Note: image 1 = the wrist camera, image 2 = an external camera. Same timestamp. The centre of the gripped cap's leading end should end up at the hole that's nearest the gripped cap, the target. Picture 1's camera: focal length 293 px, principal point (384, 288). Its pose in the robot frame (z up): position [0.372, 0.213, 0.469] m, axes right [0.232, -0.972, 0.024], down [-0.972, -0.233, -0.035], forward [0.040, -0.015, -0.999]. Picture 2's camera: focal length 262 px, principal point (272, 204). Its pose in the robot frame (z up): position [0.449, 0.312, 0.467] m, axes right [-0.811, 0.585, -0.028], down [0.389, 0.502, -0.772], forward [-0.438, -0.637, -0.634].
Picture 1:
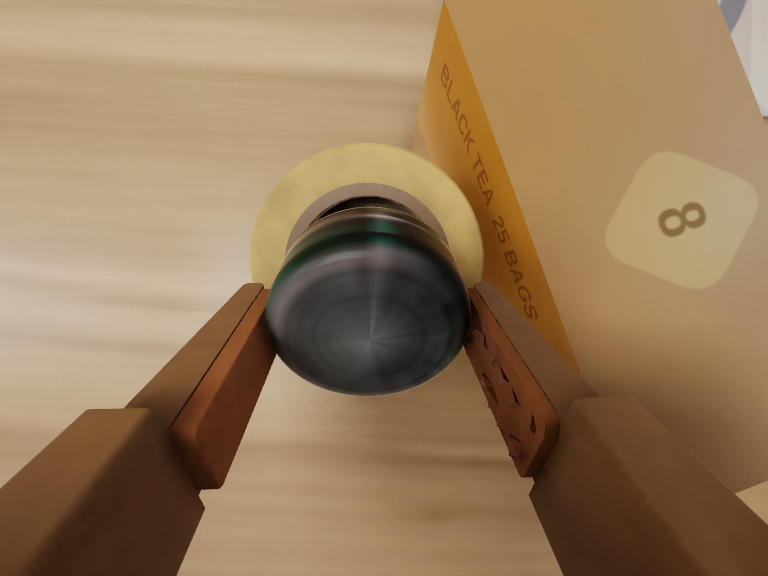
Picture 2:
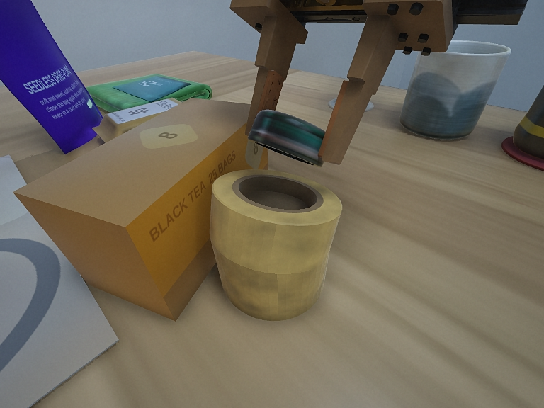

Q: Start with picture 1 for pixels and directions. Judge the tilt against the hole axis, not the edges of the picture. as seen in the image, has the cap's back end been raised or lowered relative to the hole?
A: it's been lowered.

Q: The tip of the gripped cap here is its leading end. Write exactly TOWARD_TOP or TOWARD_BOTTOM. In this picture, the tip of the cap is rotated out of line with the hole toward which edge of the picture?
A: TOWARD_TOP

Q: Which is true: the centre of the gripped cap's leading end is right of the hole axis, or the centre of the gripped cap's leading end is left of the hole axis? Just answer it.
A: Right
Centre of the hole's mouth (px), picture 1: (368, 270)
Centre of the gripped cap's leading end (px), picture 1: (370, 290)
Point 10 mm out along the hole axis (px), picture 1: (368, 278)
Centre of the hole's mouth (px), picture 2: (278, 191)
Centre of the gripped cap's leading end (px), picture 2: (284, 153)
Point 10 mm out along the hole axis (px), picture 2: (281, 174)
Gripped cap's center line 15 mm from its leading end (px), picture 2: (294, 126)
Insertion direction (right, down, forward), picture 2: [-0.15, 0.89, 0.43]
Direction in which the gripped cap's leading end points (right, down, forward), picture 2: [-0.36, 0.92, 0.15]
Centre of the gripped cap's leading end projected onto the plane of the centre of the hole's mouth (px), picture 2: (277, 190)
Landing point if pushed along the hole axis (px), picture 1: (370, 272)

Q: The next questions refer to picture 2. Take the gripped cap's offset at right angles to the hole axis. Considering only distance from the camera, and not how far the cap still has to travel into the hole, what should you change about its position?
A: Move it closer to the camera

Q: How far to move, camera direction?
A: 0.8 mm toward the camera.
